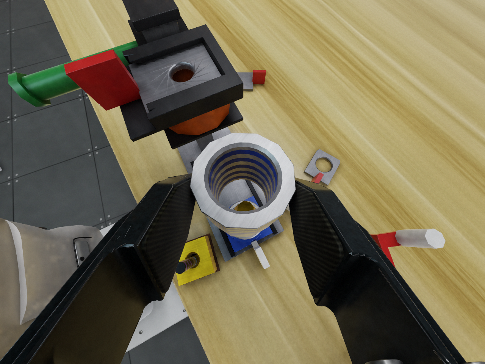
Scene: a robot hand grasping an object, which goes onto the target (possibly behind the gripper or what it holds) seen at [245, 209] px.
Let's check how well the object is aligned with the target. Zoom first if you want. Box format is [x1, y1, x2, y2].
[170, 130, 280, 240]
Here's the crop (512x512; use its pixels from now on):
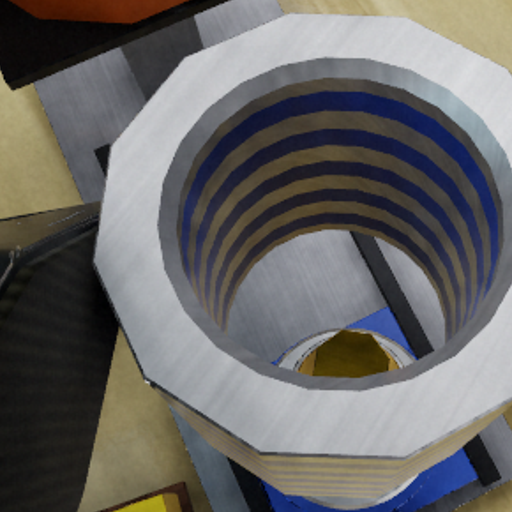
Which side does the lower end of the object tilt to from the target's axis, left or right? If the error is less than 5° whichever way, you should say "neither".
neither
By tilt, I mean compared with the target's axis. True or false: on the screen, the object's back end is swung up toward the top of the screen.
True
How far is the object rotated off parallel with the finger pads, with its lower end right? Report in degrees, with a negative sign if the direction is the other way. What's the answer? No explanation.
1
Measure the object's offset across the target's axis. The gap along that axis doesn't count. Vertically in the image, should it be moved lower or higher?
Lower
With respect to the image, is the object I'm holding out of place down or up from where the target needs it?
up
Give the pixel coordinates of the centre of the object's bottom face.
(336, 333)
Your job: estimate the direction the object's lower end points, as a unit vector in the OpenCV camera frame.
[-0.01, 0.38, 0.93]
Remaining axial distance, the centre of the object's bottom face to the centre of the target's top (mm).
Hard to tell from nearly end-on: roughly 0 to 10 mm. A look from the side would help.
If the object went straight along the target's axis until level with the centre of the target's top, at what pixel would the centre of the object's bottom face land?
(336, 340)
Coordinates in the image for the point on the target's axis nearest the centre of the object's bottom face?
(352, 361)
